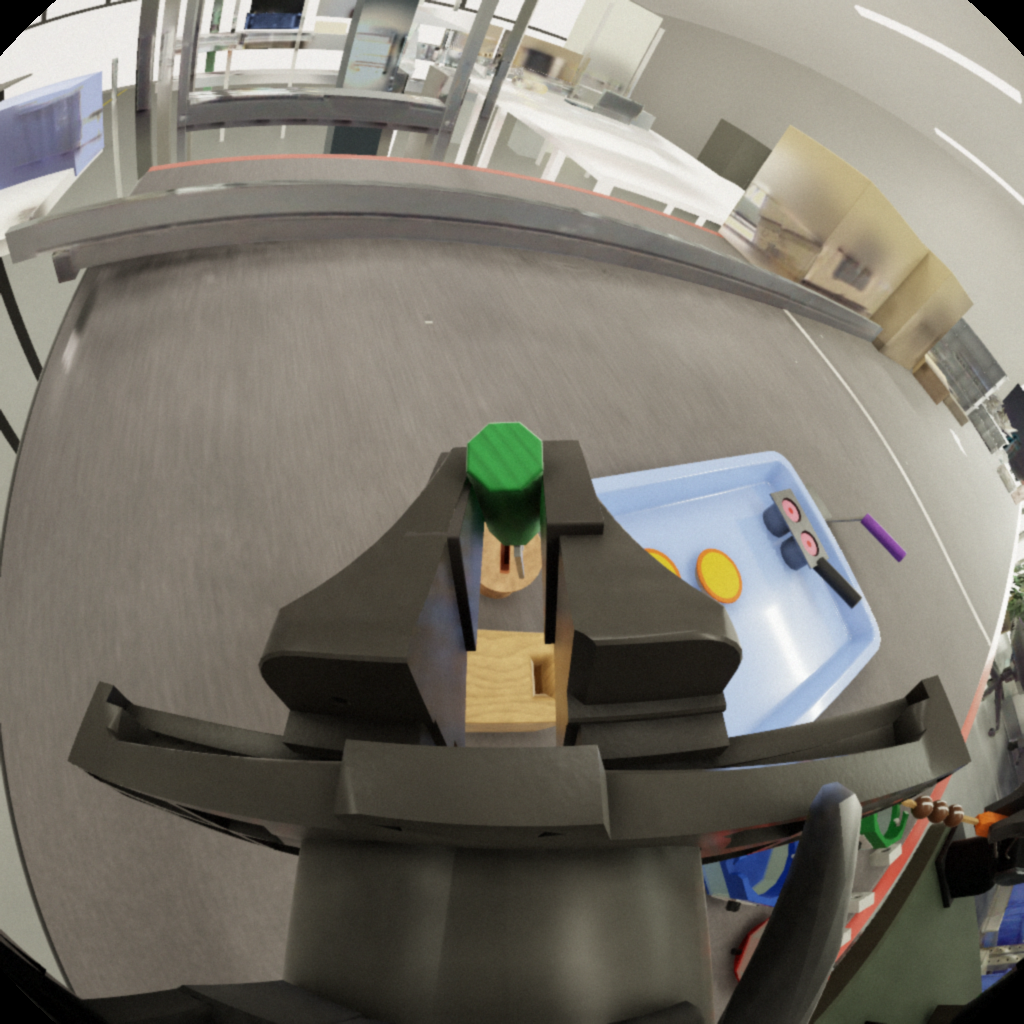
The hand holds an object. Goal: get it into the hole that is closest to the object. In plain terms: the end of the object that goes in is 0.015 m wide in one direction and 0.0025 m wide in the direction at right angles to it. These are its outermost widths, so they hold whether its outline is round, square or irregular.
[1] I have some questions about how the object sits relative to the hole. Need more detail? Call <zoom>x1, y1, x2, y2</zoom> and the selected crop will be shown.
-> <zoom>460, 500, 570, 610</zoom>
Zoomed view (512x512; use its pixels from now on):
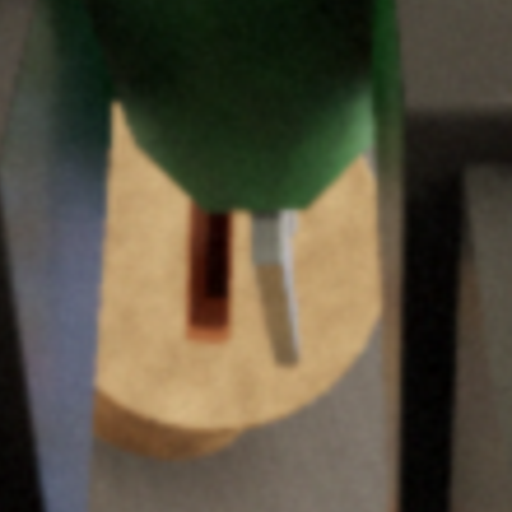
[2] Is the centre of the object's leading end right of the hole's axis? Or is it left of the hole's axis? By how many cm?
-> Right, 0.88 cm
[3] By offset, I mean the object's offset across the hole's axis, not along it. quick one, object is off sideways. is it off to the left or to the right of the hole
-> to the right
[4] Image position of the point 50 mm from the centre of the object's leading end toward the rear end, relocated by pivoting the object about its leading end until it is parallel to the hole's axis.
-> (279, 347)
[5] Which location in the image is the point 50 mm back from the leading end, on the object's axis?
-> (267, 174)
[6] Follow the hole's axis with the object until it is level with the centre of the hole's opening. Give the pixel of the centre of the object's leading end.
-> (288, 269)
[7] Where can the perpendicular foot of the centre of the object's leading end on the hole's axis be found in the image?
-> (196, 274)
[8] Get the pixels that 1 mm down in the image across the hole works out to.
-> 8.9
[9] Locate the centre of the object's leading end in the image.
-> (286, 291)
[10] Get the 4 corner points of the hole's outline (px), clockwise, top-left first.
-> (193, 178), (231, 179), (227, 329), (188, 328)
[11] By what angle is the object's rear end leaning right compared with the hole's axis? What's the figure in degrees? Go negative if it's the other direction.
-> -1
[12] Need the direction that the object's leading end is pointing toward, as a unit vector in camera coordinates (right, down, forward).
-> [0.05, 0.28, 0.96]
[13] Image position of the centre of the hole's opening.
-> (210, 254)
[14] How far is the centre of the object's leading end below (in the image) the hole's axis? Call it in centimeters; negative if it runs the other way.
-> 0.17
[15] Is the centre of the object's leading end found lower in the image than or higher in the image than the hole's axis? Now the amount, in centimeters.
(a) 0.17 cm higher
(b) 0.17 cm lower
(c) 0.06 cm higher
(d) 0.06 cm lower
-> b
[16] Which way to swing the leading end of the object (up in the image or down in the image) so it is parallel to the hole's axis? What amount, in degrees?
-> Up, 15°
